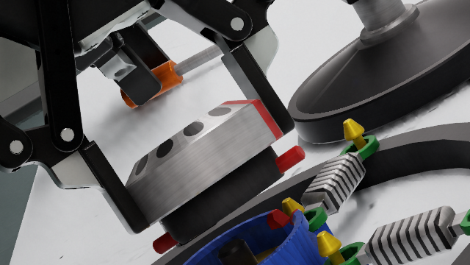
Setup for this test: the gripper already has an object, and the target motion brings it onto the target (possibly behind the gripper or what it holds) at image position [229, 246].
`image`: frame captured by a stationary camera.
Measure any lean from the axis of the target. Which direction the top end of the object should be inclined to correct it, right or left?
It should be inclined to the right.

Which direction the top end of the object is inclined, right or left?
It is inclined to the left.

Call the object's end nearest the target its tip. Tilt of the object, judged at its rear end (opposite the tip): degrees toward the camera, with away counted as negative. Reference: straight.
-15°

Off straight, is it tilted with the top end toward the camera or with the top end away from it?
Top away

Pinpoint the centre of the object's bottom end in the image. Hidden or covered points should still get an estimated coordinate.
(233, 209)

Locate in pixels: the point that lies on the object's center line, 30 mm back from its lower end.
(189, 143)

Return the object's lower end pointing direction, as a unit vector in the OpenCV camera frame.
[0.56, 0.83, -0.01]

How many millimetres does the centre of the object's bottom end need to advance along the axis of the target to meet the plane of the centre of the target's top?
11.2 mm

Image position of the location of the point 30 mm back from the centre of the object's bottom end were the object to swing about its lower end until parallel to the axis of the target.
(192, 143)

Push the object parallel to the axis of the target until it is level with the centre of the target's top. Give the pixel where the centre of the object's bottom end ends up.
(248, 234)
